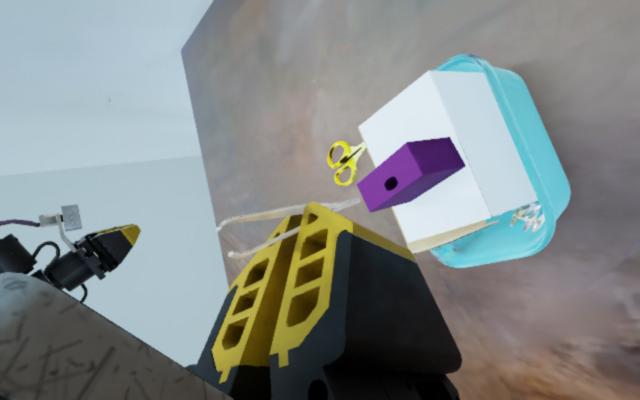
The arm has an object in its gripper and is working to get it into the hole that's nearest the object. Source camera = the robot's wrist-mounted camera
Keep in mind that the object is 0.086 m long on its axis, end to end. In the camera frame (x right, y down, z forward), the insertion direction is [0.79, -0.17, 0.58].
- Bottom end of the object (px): (357, 200)
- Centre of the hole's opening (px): (391, 183)
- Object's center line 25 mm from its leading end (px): (331, 208)
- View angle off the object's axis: 28°
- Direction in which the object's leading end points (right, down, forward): [0.54, -0.14, 0.83]
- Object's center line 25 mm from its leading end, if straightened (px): (317, 210)
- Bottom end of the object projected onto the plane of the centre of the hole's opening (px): (393, 192)

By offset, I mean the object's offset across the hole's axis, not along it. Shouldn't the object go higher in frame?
Yes

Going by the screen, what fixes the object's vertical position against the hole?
Bring it higher

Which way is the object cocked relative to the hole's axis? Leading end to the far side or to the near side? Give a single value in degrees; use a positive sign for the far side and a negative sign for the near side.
20

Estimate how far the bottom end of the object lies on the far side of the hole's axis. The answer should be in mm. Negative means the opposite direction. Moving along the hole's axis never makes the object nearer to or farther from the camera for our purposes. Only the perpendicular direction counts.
-0.4
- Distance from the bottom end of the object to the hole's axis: 4.8 mm
